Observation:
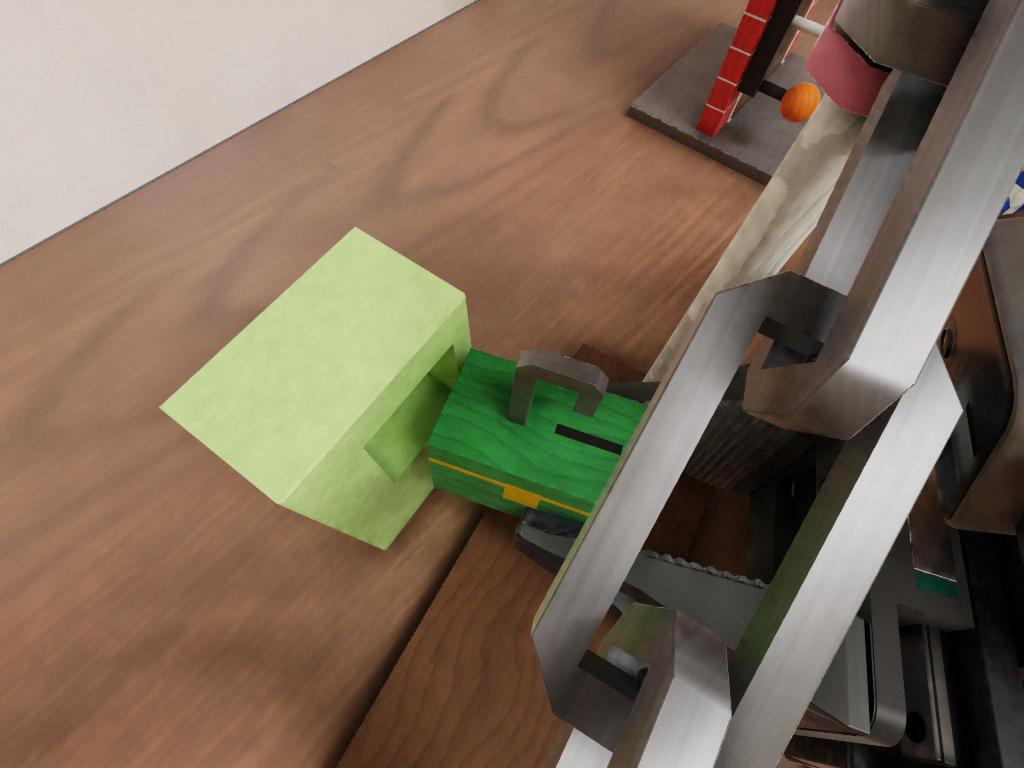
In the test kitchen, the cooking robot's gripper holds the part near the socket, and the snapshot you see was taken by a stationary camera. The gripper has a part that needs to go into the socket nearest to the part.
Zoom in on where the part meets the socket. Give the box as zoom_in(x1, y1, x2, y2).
zoom_in(270, 210, 720, 660)
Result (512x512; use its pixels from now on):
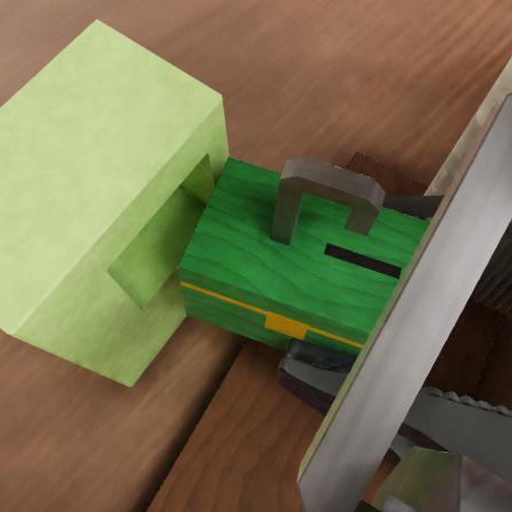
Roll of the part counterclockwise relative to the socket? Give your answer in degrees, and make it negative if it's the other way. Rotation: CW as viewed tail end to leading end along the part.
-7
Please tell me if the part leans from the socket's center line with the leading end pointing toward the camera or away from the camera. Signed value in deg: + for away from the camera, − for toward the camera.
-5
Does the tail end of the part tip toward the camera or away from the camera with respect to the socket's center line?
Away
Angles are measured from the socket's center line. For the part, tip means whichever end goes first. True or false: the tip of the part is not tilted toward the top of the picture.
True
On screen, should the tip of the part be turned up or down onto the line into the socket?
up
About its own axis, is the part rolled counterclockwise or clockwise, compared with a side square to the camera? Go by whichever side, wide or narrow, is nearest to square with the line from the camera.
Clockwise
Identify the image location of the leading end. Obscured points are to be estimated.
[206, 239]
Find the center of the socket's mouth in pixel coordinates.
[172, 237]
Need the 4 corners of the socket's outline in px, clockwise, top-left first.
[208, 151], [219, 213], [141, 310], [105, 270]
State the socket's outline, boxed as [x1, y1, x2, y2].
[105, 151, 219, 310]
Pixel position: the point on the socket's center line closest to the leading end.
[194, 252]
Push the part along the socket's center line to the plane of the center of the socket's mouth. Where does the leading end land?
[184, 224]
